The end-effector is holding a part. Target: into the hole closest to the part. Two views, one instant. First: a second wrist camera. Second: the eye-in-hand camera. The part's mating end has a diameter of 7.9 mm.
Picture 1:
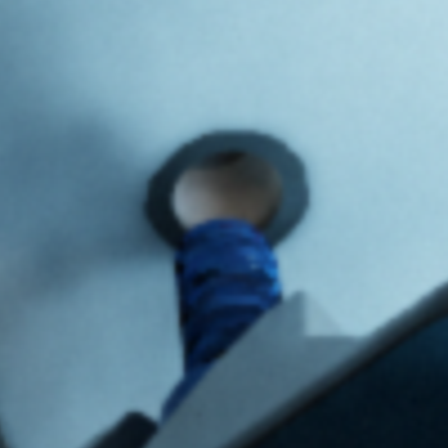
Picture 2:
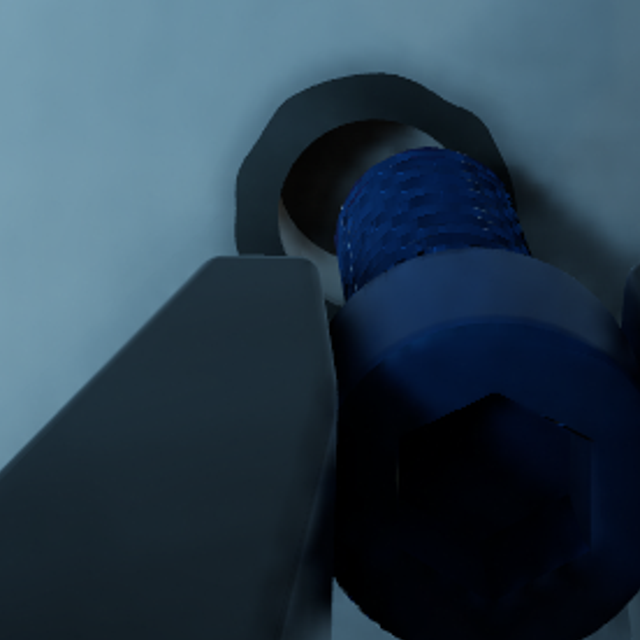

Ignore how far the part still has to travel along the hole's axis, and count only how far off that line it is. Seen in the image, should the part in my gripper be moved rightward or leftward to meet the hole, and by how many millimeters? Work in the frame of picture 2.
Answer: Leftward, 2.0 mm
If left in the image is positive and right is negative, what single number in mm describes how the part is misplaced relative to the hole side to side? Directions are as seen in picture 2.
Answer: -2.0 mm
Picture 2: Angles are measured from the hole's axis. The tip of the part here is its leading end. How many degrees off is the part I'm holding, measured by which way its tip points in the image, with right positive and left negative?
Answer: -2°
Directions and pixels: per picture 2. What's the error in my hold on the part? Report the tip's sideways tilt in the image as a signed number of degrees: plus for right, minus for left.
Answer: -2°
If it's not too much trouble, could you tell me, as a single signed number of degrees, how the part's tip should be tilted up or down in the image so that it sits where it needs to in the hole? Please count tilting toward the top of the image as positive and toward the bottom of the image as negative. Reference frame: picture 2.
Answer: -6°
